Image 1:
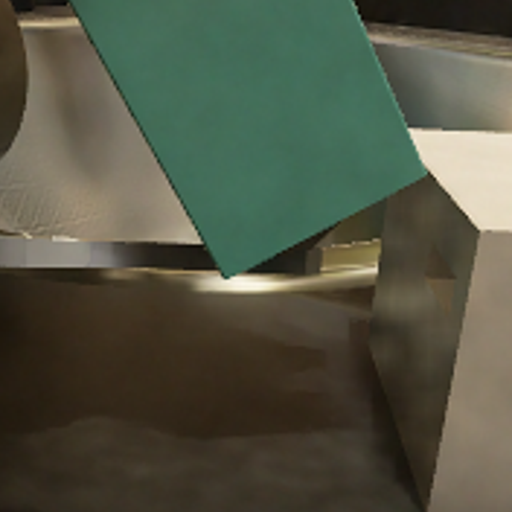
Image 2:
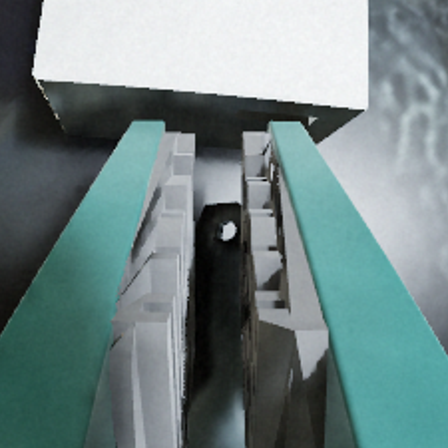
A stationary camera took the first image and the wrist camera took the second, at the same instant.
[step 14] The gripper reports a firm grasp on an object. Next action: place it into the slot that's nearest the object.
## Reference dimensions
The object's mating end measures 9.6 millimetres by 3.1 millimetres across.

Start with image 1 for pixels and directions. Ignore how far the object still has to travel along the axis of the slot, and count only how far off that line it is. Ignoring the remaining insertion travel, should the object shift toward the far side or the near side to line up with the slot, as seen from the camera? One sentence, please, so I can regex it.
It should shift toward the near side.

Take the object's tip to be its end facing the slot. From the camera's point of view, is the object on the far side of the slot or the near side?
The far side

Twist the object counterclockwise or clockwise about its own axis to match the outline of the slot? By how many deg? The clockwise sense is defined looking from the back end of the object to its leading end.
19.2° clockwise

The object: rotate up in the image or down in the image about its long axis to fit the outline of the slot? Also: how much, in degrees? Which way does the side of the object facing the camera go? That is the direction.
19.2° down

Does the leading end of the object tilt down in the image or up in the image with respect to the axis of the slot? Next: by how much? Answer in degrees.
0.3° up

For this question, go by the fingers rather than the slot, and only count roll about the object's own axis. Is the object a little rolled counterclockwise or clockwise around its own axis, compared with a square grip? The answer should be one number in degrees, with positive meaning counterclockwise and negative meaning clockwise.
12.7
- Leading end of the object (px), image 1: (320, 261)
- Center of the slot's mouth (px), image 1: (439, 277)
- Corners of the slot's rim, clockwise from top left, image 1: (431, 239), (455, 276), (448, 318), (425, 277)
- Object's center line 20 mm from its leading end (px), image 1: (153, 255)
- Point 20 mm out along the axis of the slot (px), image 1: (261, 269)
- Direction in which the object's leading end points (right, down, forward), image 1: [1.00, 0.04, -0.02]
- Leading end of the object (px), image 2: (229, 202)
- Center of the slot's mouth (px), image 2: (275, 117)
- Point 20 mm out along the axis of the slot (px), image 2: (267, 256)
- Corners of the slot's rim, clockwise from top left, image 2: (238, 109), (317, 117), (308, 125), (233, 118)
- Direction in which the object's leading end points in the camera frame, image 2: [0.07, -0.99, 0.13]
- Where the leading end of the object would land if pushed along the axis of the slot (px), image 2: (234, 115)
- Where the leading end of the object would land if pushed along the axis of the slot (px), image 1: (426, 266)

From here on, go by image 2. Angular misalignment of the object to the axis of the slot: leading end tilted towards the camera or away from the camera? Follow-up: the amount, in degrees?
0.3° towards

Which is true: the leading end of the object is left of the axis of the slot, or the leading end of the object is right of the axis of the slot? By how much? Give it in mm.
5.8 mm left

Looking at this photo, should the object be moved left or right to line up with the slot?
It should be moved right.
